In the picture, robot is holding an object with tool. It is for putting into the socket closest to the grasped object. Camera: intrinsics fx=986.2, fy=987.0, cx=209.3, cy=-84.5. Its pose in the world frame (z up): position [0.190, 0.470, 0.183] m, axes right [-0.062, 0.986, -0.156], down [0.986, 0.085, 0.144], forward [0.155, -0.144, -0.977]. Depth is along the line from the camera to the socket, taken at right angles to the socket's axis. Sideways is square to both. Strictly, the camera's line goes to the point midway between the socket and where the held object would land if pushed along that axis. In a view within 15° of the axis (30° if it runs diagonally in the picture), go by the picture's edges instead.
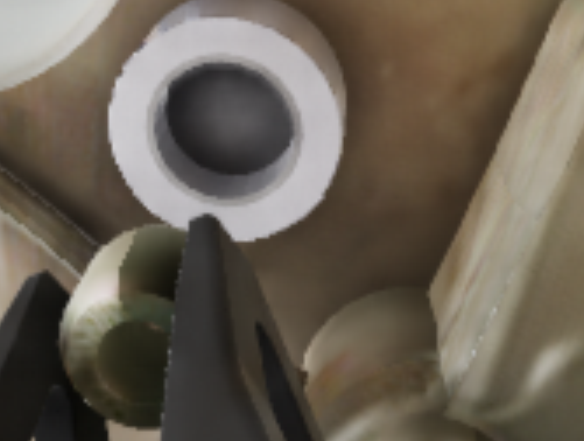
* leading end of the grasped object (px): x=164, y=294
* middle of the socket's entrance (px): x=223, y=130
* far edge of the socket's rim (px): x=199, y=193
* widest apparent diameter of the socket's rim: 144 px
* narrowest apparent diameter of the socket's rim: 134 px
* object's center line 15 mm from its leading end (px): x=143, y=353
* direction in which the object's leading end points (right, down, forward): [0.14, -0.15, 0.98]
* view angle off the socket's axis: 22°
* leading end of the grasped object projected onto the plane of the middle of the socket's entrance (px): x=197, y=209
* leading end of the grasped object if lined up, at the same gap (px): x=195, y=201
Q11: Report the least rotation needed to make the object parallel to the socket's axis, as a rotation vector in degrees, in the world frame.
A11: [1, -1, 0]
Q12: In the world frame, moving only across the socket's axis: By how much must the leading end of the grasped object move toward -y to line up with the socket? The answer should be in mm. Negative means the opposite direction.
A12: -3.8
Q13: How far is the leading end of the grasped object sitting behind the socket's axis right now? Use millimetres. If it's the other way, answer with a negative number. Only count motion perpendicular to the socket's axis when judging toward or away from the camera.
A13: +15.7
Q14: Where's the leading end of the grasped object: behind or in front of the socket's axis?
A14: behind
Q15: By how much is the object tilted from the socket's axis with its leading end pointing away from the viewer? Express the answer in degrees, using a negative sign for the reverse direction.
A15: 0
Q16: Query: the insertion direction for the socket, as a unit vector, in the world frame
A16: [0.00, 0.00, -1.00]
